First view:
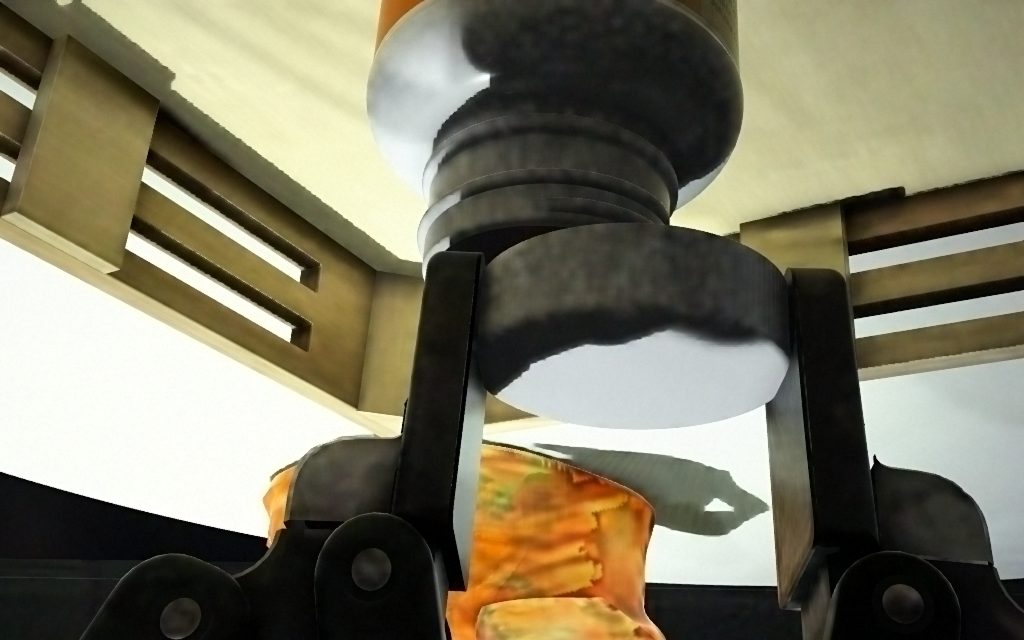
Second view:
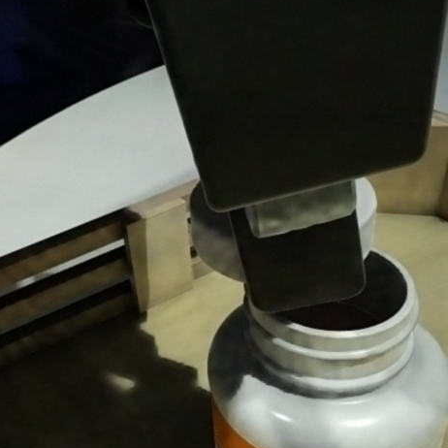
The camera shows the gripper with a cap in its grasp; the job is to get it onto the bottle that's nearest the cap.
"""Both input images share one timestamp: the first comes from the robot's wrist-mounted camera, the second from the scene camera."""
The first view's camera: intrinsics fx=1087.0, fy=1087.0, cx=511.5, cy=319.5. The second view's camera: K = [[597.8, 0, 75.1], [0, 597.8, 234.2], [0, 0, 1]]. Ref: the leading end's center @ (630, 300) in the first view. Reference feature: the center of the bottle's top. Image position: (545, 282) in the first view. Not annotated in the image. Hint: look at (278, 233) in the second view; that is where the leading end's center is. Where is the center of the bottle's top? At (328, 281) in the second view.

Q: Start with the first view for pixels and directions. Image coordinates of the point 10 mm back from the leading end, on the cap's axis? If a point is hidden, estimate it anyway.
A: (629, 370)

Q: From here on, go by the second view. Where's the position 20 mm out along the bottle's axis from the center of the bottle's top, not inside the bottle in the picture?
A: (332, 207)

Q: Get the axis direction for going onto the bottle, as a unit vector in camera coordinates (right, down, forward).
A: [0.18, 0.82, 0.55]

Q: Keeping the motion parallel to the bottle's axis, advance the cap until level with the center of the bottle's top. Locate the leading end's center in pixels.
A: (278, 255)

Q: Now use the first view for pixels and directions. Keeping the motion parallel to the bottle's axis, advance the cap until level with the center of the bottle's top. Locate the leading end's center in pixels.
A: (630, 256)

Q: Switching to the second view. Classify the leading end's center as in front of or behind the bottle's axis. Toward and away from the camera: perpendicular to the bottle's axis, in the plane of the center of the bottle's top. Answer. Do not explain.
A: Behind

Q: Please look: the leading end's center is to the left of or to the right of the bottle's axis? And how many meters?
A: Left, 0.0112 m

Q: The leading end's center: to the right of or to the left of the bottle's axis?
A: Left

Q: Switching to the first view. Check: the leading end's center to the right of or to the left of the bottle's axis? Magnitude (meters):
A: Right, 0.0117 m
